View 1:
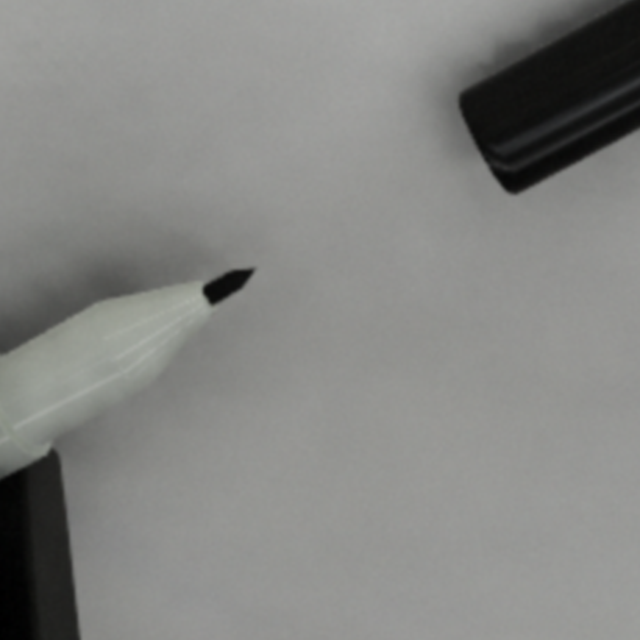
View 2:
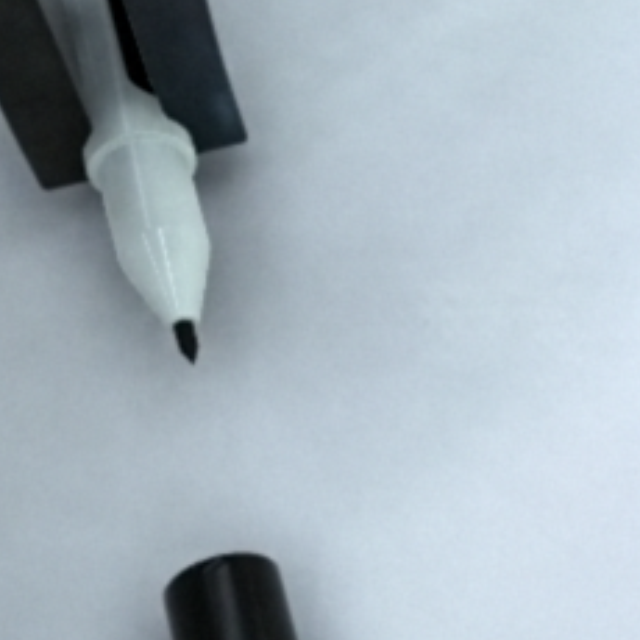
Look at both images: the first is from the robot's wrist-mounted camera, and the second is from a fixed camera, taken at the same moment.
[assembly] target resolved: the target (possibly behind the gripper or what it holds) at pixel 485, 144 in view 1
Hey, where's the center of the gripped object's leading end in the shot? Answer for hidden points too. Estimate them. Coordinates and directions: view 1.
(256, 268)
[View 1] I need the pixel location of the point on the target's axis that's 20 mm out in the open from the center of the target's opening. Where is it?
(286, 251)
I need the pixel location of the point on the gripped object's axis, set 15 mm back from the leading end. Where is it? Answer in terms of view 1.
(114, 349)
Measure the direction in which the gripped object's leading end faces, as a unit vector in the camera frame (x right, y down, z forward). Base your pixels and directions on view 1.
[0.84, -0.51, -0.21]
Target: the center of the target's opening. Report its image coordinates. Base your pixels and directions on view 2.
(221, 581)
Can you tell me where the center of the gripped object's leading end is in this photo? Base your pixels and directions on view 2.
(193, 365)
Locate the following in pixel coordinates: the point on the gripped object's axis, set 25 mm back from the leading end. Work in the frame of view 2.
(144, 173)
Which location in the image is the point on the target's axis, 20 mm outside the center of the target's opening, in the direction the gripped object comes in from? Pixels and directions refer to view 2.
(179, 405)
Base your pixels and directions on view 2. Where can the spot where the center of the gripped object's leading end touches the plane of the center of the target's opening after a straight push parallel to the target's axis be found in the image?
(242, 558)
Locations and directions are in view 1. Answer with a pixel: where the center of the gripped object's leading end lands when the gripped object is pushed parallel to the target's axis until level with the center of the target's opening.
(479, 148)
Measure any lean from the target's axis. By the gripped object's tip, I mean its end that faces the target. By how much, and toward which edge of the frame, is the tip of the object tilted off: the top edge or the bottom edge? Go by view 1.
1.9° toward the top edge
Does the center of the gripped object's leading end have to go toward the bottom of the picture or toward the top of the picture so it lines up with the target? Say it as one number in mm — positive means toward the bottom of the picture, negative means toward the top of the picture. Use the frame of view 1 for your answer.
-0.1
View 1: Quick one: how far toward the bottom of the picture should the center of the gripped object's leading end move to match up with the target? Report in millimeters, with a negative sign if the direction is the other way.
-0.1
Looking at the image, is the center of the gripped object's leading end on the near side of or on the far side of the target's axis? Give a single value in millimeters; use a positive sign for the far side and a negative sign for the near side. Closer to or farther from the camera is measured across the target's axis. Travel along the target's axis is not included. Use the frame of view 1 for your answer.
-3.8
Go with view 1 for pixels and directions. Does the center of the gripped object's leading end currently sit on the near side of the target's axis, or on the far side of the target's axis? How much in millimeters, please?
3.8 mm to the near side
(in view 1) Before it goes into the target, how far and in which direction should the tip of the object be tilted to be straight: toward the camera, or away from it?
2.4° toward the camera
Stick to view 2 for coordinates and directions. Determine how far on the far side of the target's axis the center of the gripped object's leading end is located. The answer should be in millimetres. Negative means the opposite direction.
-3.2
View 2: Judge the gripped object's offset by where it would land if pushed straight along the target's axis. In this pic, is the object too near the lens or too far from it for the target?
Too near
